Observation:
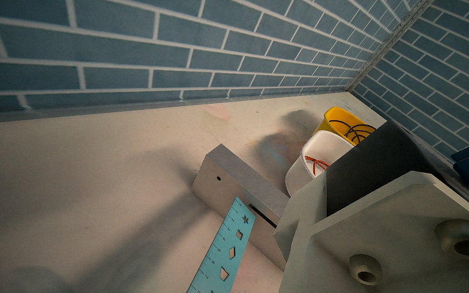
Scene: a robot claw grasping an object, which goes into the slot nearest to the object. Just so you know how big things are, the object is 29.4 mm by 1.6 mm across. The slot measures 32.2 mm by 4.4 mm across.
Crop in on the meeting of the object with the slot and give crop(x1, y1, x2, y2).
crop(150, 133, 310, 293)
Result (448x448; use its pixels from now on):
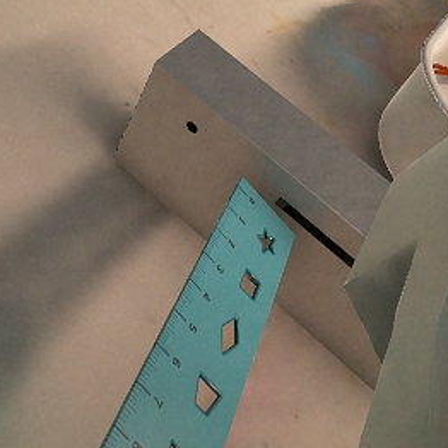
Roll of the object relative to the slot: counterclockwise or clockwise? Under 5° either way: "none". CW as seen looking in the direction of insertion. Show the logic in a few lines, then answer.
Across its leading end, its midline runs from [241, 176] to [294, 236]
Matched to the slot, that would run from [233, 183] to [302, 230]
So it's rolled about 19° clockwise
Answer: Clockwise
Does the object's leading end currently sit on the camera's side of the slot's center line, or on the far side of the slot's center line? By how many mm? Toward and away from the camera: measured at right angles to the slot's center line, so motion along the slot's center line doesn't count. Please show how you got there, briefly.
Leading end at [267, 206], slot at [321, 237]
Gap along the axis ≈ 3.4 mm
Pushed straight in, it lands at [272, 200]
Its miss has a component of 1.6 px towards the camera
Scale that way ≈ 1.76 px/mm
Offset = 1.6 / 1.76 = 0.9 mm
Answer: Camera's side, 0.9 mm
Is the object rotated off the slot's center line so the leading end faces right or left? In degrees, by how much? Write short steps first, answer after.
Leading end at [267, 206]
50 mm back along its center line: [215, 330]
If it were straight, that would be at [186, 323]
The difference has a component of 29.6 px right
At about 3.66 px/mm, that's 29.6 / 3.66 = 8.1 mm
Its back end leans asin(8.1 / 50) = 9° that way, so its leading end points left
Answer: Left, 9°
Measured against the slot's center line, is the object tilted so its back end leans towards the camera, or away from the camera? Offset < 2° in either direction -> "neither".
Towards
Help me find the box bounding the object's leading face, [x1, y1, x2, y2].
[239, 176, 295, 236]
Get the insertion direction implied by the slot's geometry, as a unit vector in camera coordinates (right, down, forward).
[0.51, -0.43, 0.74]
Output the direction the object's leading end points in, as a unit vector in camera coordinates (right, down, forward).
[0.34, -0.42, 0.84]
